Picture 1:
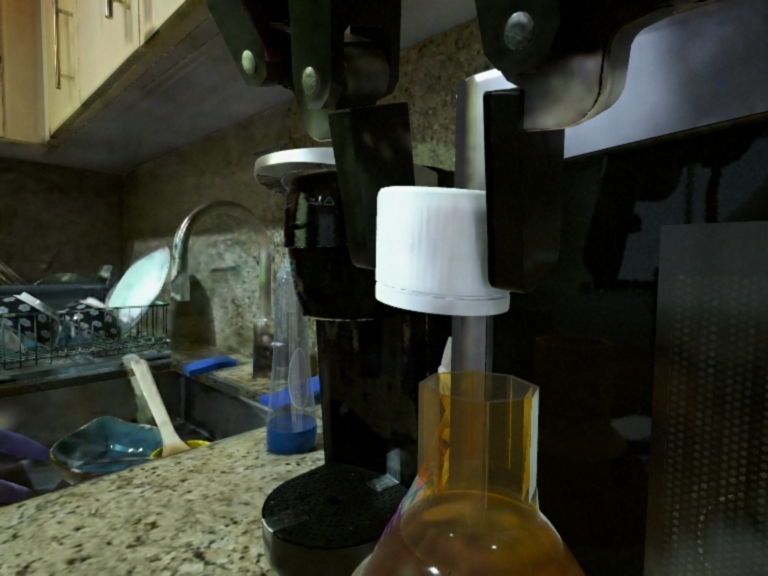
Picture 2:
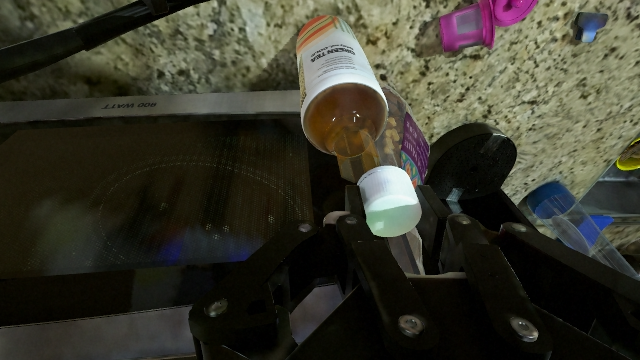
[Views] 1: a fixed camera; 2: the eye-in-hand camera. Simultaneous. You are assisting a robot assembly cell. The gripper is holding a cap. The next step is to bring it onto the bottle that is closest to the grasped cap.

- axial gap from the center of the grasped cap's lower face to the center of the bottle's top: 1.77 cm
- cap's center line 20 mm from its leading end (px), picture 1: (449, 214)
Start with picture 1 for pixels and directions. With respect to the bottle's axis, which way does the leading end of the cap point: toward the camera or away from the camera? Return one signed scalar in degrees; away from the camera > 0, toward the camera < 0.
+6
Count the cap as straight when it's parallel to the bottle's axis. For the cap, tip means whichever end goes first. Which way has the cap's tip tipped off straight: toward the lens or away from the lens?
Away from the lens, by 6°.
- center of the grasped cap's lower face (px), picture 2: (383, 187)
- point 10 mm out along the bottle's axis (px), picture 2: (362, 178)
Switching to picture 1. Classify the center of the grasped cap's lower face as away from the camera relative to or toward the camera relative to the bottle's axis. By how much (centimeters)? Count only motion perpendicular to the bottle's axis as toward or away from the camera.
away, 0.55 cm
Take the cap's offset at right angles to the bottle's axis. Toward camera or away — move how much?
5.5 mm toward the camera.
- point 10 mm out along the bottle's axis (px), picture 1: (479, 339)
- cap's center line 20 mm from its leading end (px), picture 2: (388, 212)
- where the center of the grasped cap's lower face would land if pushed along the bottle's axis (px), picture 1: (440, 376)
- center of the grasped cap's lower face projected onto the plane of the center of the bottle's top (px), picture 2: (376, 167)
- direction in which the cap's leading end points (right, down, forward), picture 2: [0.03, -0.64, 0.77]
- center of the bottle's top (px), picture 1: (478, 384)
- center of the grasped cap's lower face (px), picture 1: (441, 301)
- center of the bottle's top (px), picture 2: (359, 167)
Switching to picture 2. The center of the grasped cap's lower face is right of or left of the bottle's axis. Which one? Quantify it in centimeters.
right, 0.93 cm
